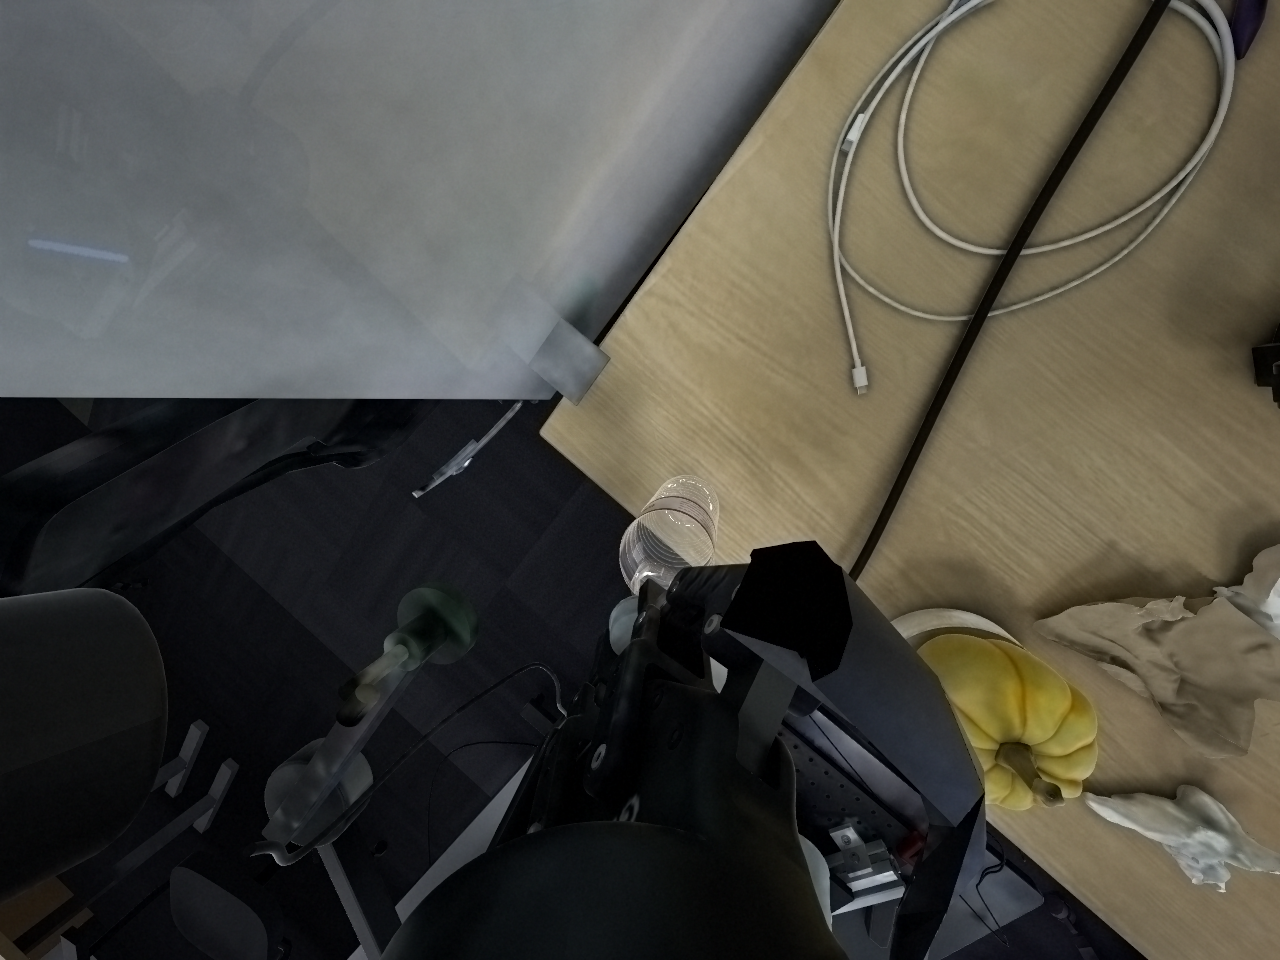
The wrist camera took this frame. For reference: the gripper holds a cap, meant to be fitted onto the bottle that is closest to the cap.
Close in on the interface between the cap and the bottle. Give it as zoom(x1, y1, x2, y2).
zoom(560, 540, 710, 690)
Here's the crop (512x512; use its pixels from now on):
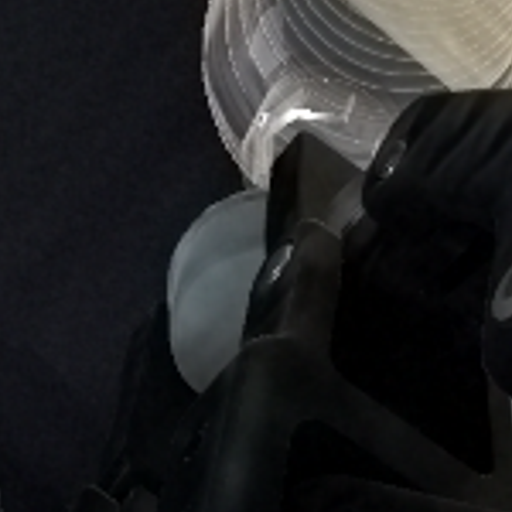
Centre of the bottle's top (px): (315, 171)
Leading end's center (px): (273, 286)
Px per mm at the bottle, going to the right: 6.2
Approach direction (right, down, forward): [0.22, -0.20, 0.96]
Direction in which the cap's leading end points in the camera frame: [0.01, -0.15, 0.99]
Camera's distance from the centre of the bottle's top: 22.3 cm
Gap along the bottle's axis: 33.2 mm
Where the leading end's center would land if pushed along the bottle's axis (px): (319, 173)
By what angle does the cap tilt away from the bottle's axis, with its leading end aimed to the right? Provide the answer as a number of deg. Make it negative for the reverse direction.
-10
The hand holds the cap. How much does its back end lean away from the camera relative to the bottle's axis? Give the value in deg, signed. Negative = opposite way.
-7
